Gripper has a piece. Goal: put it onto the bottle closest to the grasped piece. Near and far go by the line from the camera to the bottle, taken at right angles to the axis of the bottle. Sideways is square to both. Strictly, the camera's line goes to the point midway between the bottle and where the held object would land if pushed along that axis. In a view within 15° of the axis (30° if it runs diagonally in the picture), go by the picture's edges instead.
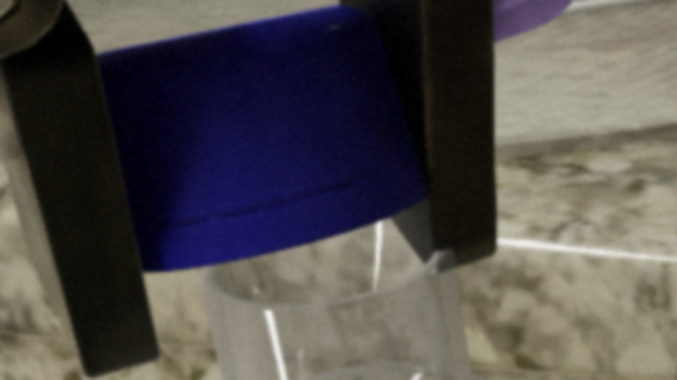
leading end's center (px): [280, 228]
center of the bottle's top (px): [328, 258]
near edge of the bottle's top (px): [339, 307]
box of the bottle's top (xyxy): [199, 212, 452, 311]
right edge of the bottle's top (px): [452, 238]
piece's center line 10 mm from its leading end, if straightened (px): [260, 132]
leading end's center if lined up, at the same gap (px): [320, 216]
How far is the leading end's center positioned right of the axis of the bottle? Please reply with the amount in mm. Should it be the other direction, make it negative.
-4.0
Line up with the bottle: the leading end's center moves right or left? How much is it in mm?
4.0 mm right
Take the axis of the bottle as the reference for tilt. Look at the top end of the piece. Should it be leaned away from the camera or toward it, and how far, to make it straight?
Toward the camera, 13 degrees
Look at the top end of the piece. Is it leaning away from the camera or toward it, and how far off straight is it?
Away from the camera, 13 degrees
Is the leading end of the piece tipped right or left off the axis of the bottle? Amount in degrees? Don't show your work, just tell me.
5° right
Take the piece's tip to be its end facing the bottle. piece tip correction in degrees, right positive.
-5
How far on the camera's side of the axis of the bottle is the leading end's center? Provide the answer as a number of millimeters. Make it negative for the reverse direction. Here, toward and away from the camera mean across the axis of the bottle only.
1.7
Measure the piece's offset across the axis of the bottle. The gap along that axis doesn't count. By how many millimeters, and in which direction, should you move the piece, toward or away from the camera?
1.7 mm away from the camera
